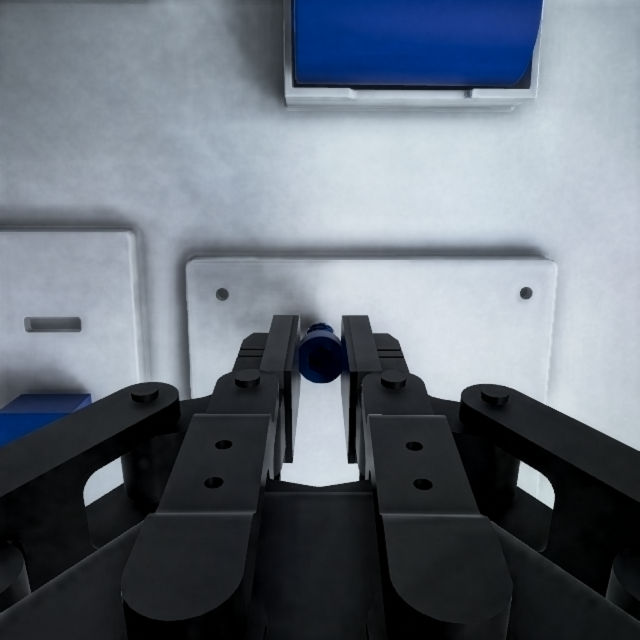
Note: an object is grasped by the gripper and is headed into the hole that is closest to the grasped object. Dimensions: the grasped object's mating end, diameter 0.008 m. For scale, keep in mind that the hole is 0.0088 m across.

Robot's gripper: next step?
It's lined up and straight, so slide it straight in.
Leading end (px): (319, 336)
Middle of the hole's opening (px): (320, 337)
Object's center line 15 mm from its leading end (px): (320, 348)
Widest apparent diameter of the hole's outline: 30 px
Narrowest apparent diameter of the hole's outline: 28 px
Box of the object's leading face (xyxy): [306, 323, 333, 349]
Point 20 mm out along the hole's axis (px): (321, 355)
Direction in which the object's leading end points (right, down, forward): [-0.01, -0.19, 0.98]
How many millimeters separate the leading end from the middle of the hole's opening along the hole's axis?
Unclear from nearly end-on: about 0 to 5 mm. A side view would help.
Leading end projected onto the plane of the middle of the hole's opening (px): (319, 335)
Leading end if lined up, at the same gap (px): (320, 337)
